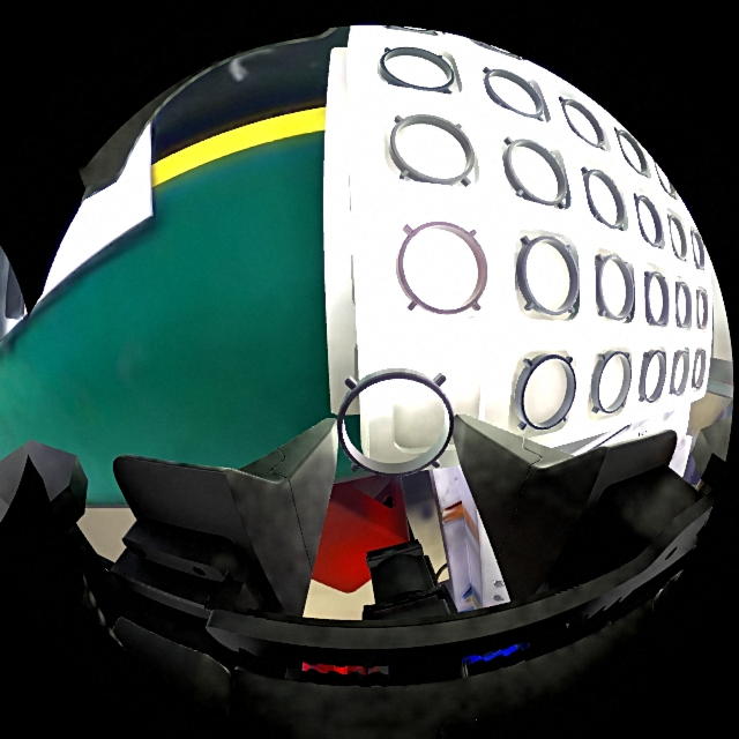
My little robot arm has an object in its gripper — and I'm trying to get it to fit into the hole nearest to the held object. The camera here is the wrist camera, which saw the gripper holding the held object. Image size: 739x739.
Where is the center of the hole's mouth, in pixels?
(441, 403)

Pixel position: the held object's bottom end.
(395, 421)

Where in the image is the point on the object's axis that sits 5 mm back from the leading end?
(396, 427)

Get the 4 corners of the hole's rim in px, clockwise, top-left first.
(391, 352), (488, 350), (481, 446), (390, 456)

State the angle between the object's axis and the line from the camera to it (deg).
27°

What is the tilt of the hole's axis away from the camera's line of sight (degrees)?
26°

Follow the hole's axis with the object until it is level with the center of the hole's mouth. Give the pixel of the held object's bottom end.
(386, 405)

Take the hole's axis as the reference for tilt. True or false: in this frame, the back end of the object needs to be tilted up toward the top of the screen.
True

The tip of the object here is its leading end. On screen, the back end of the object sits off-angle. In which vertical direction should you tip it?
Up

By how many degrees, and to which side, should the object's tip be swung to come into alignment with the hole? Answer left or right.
6 degrees, left

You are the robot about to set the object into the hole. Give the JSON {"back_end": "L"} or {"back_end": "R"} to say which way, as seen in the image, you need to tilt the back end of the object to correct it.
{"back_end": "R"}
